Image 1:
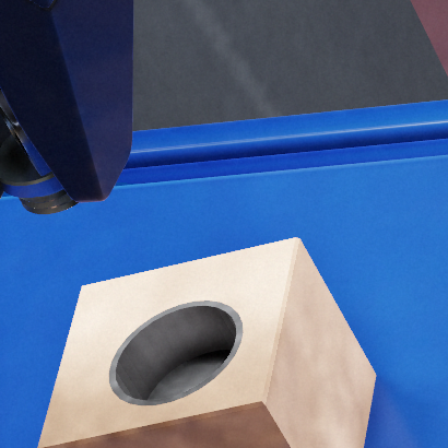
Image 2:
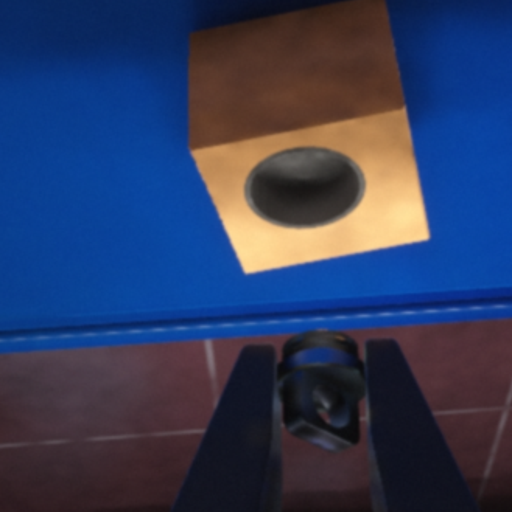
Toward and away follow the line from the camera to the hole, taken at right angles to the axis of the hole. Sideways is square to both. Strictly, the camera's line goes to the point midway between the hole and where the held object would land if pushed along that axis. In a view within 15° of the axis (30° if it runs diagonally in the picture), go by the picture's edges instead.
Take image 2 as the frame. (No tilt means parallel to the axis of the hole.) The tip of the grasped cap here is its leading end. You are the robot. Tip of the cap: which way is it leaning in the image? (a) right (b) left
a
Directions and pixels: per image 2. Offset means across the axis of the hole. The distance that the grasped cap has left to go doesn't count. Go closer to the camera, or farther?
Farther.
